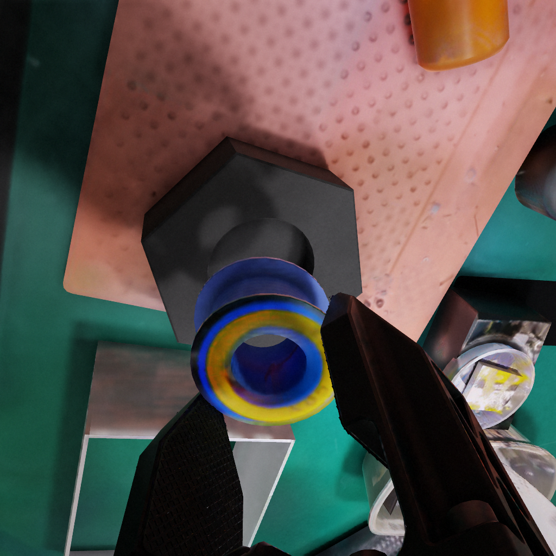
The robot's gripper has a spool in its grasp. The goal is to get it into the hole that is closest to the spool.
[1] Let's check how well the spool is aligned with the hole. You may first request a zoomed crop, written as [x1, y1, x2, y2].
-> [130, 150, 410, 430]
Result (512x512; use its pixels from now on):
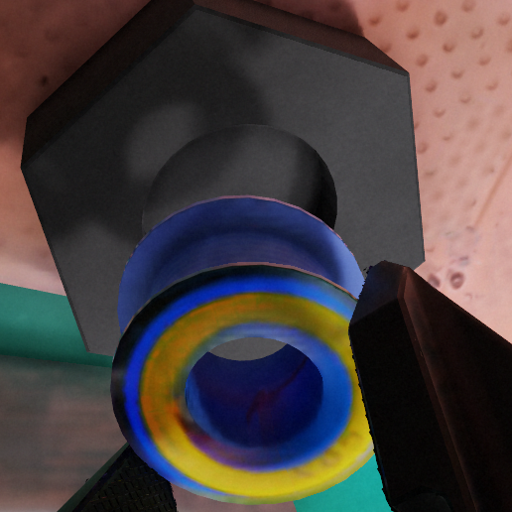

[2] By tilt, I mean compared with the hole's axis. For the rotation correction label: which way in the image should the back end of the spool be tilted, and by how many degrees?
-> Right, 12°

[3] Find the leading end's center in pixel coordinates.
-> x=242, y=310

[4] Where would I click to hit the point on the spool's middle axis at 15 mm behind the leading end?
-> x=238, y=363

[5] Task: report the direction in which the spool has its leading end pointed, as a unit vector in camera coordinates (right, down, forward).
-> [0.01, -0.46, 0.89]

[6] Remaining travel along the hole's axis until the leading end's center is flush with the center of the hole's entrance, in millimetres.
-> 40.7 mm

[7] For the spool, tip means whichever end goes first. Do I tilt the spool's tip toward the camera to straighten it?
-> Yes.

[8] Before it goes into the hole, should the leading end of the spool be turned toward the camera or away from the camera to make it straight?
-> toward

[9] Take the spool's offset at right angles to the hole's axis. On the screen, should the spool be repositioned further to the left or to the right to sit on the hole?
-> It should be repositioned further to the right.

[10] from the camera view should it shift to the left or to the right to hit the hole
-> to the right

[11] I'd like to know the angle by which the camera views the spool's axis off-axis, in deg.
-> 33

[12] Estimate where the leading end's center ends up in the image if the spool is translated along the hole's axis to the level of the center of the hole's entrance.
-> x=207, y=207

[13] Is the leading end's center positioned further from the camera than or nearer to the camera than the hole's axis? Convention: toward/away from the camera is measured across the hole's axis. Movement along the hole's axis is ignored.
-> nearer

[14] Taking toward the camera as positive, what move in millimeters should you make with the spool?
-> -5.8 mm

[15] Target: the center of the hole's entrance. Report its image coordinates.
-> x=241, y=219
